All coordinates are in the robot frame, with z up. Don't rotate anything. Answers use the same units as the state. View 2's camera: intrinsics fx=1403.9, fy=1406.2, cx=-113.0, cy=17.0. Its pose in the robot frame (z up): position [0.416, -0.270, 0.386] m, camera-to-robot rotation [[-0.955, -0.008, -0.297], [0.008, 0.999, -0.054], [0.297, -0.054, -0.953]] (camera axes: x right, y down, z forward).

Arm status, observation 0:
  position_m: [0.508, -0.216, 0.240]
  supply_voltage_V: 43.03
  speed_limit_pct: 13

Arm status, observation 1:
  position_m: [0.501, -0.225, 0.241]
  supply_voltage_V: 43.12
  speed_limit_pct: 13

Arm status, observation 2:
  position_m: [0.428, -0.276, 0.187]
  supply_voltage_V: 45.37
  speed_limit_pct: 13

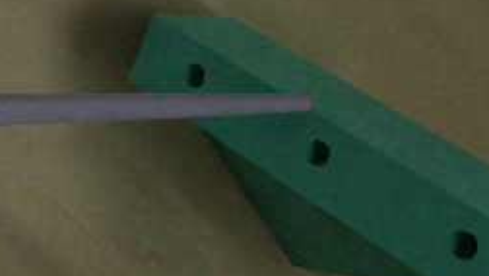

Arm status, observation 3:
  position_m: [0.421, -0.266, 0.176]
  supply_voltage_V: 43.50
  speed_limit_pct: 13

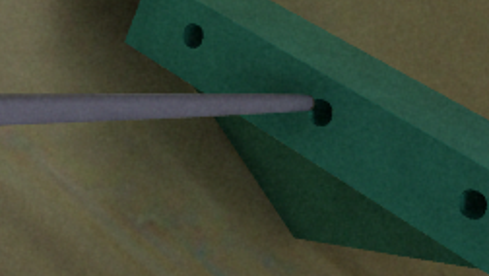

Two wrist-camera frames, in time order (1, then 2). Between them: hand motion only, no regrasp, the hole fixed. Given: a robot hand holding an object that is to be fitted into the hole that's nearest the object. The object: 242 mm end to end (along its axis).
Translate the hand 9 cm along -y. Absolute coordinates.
[0.421, -0.356, 0.176]
